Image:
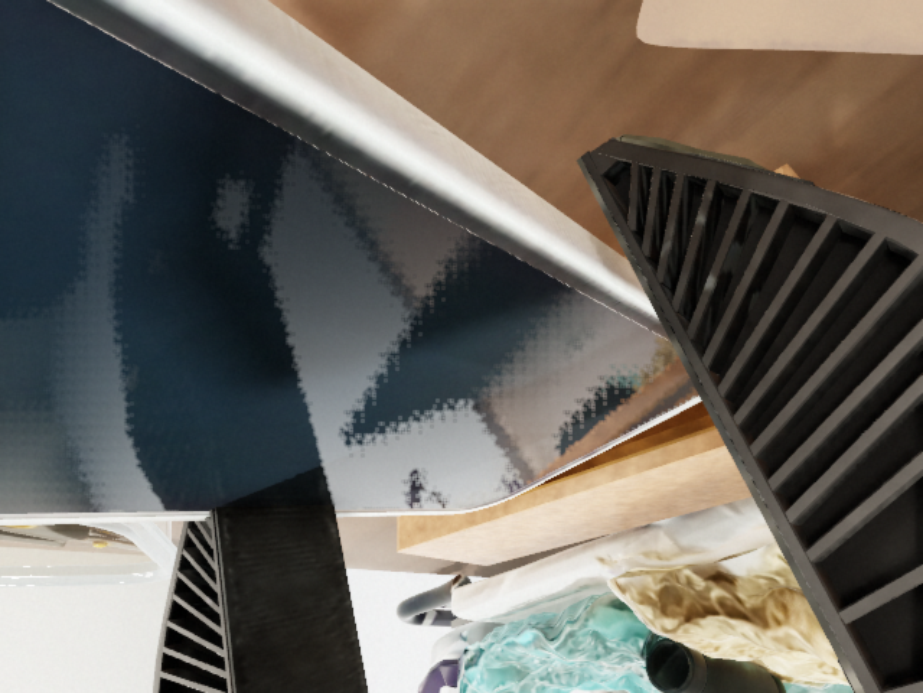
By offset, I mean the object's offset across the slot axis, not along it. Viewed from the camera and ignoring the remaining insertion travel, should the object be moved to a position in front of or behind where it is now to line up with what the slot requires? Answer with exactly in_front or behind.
behind
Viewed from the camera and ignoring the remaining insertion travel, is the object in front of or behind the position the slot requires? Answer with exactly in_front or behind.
in_front
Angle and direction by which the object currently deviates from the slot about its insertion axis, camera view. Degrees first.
9° counterclockwise
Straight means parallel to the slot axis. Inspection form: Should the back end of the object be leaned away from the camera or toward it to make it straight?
The back end should be leaned 14° away from the camera.
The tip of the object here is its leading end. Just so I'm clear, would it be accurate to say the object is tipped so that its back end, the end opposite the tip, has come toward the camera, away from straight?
Yes
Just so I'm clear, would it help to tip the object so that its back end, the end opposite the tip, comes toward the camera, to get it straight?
No
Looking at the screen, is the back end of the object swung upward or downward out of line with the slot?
downward
